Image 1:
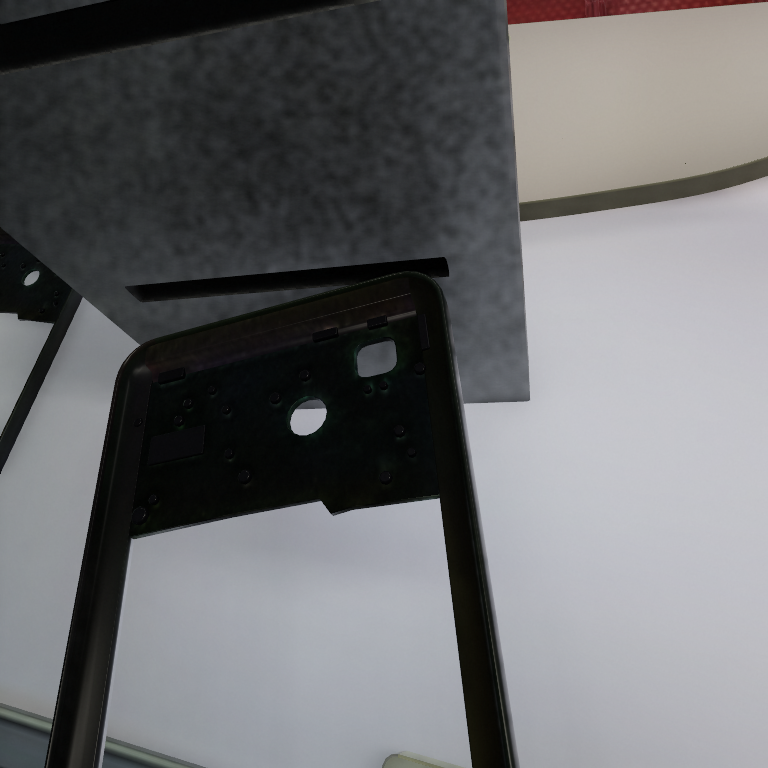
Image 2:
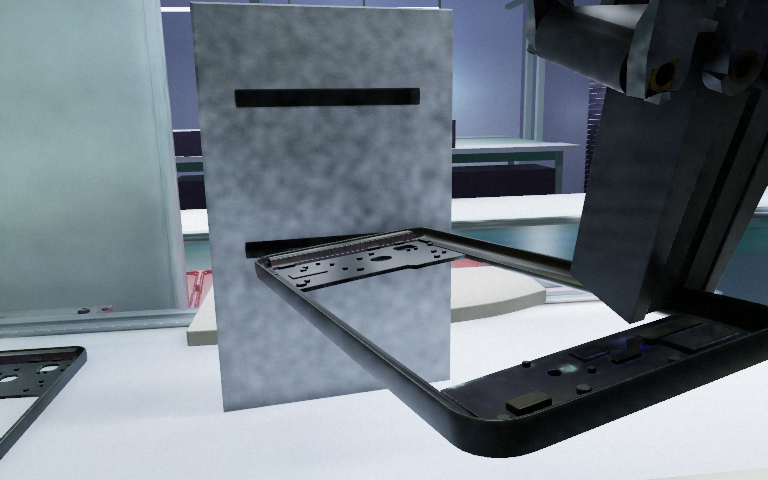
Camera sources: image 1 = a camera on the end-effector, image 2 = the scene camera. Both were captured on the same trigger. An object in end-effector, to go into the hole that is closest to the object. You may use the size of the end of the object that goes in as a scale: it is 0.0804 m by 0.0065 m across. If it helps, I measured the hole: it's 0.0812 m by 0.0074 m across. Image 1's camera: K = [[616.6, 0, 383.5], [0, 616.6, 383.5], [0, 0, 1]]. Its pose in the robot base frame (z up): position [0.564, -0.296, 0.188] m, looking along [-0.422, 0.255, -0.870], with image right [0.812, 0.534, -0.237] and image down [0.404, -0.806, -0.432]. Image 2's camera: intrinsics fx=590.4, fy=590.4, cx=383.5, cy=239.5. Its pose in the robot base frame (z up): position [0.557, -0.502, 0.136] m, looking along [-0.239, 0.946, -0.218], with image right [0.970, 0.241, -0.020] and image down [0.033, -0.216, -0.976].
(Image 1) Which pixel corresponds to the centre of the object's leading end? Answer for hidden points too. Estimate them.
[274, 313]

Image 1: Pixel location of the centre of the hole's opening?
[279, 281]

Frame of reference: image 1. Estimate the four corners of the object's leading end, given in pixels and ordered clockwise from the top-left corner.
[136, 341], [416, 265], [423, 283], [153, 355]

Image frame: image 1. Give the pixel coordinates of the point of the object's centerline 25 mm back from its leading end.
[272, 407]

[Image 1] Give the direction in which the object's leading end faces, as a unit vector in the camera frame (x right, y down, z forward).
[-0.07, -0.85, 0.52]

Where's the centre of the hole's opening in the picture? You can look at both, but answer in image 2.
[336, 243]

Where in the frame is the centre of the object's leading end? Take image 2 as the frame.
[340, 247]

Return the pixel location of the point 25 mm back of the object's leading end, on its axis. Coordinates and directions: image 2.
[361, 256]

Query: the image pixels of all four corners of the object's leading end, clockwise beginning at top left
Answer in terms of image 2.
[260, 256], [410, 227], [411, 240], [263, 271]

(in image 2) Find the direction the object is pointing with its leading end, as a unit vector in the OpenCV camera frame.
[-0.41, -0.13, 0.90]

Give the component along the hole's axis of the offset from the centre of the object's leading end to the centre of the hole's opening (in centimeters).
0.9

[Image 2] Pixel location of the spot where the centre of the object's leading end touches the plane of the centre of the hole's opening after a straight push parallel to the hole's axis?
[336, 243]

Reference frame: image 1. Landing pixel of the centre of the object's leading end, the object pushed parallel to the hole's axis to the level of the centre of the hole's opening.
[280, 281]

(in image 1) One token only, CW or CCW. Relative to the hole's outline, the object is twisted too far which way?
CCW

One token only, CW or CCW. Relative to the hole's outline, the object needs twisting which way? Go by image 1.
CW

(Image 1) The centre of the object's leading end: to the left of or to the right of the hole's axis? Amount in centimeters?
0.0 cm

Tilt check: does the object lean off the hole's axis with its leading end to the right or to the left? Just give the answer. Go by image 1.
Left

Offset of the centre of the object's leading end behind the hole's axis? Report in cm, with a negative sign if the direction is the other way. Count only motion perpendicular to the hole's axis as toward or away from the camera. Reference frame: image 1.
0.0

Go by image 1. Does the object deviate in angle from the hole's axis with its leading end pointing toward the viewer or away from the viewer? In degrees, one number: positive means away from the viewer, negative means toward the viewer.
7

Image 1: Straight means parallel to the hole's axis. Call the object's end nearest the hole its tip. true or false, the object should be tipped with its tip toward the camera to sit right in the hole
true

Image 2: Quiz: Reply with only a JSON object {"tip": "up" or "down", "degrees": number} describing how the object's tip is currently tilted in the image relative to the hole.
{"tip": "down", "degrees": 4}

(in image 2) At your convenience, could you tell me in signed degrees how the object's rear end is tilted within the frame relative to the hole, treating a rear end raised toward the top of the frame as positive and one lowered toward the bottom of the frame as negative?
+4°
